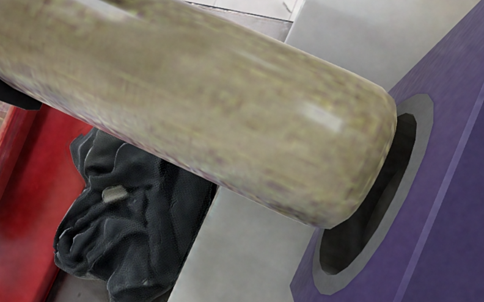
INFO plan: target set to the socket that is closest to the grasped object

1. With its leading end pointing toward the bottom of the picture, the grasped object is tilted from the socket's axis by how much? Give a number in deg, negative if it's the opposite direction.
0
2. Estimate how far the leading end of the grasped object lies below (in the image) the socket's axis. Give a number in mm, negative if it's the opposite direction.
-6.8
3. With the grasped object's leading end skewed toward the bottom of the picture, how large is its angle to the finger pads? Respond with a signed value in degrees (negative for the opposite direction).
0
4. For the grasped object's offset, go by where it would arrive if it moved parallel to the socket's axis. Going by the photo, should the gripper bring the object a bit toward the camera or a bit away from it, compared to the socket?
A bit toward the camera, 3.9 mm.
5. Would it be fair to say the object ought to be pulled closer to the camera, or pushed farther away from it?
pulled
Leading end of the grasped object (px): (364, 172)
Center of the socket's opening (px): (358, 194)
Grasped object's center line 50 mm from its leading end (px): (219, 107)
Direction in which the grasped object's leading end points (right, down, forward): [0.90, 0.42, -0.07]
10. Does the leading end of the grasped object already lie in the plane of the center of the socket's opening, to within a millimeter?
Yes
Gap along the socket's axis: 0.3 mm
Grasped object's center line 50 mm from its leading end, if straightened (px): (219, 106)
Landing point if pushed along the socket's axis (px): (365, 172)
